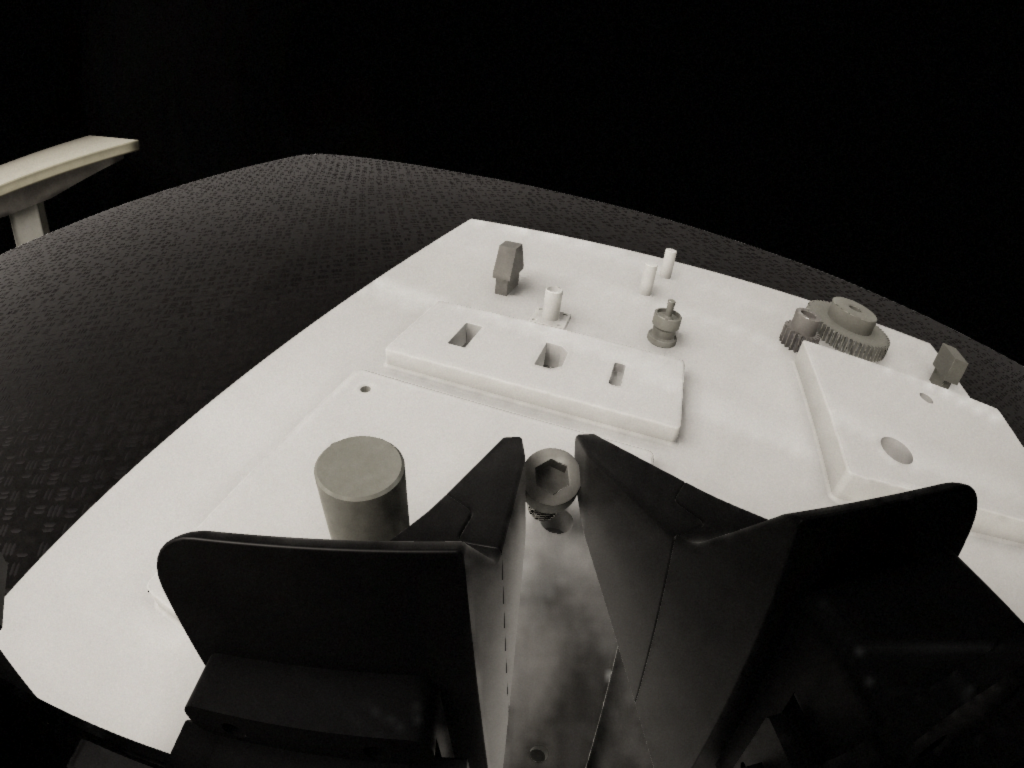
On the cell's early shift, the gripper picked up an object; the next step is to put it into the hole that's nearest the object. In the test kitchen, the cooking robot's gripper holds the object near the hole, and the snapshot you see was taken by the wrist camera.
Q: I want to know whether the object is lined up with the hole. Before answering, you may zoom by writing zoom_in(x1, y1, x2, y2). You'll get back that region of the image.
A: zoom_in(440, 370, 630, 560)
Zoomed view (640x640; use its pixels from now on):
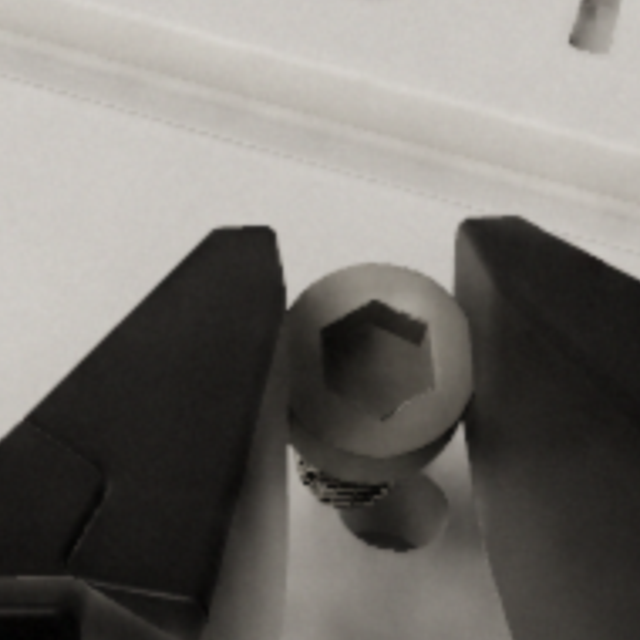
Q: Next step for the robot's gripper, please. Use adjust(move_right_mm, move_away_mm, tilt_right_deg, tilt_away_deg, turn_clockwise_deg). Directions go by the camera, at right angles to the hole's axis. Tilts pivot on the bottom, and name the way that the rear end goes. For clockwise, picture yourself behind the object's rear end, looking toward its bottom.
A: adjust(4.5, 0.4, -2, 28, 0)
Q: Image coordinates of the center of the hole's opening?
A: (393, 505)
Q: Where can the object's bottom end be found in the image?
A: (346, 458)
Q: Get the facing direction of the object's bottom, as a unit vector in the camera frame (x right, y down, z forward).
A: [-0.01, 0.45, 0.89]
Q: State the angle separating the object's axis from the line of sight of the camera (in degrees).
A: 13
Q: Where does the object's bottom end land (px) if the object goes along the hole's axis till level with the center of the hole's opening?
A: (338, 497)
